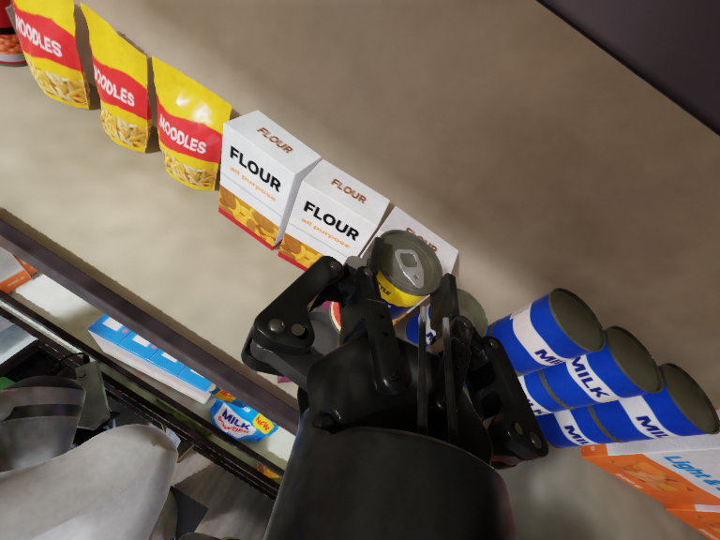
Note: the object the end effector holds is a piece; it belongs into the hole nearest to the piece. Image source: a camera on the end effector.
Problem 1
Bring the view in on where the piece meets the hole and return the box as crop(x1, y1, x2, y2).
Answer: crop(190, 220, 390, 420)
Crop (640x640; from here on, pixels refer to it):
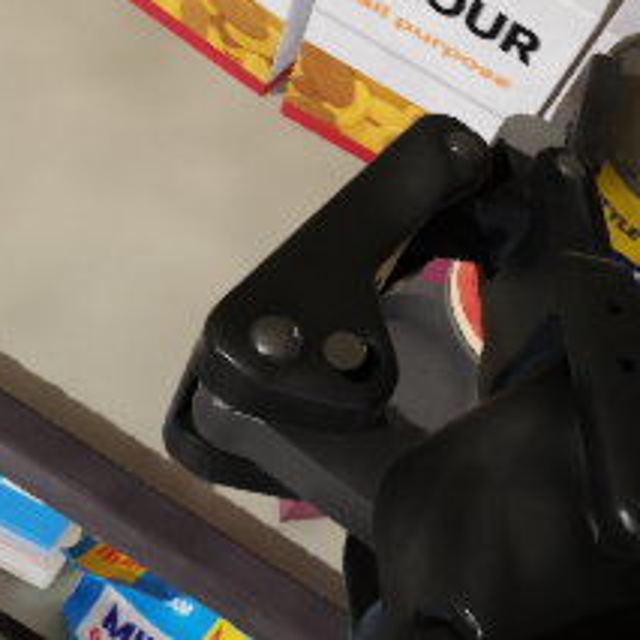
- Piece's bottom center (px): (532, 304)
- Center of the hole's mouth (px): (415, 365)
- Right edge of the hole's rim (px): (490, 377)
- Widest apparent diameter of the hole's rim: 159 px
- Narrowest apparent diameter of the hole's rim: 145 px
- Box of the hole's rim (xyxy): [337, 292, 490, 444]
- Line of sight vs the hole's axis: 27 deg
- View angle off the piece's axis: 35 deg
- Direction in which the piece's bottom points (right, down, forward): [-0.41, 0.53, 0.74]
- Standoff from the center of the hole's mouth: 69.1 mm
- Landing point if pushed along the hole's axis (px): (454, 389)
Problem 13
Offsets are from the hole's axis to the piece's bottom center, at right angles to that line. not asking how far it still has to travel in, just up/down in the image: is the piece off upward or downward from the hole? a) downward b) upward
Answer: a
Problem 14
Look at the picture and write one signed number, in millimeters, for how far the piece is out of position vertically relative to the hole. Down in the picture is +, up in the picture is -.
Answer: +6.3 mm
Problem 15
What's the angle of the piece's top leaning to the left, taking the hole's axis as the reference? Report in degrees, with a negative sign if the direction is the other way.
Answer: -1
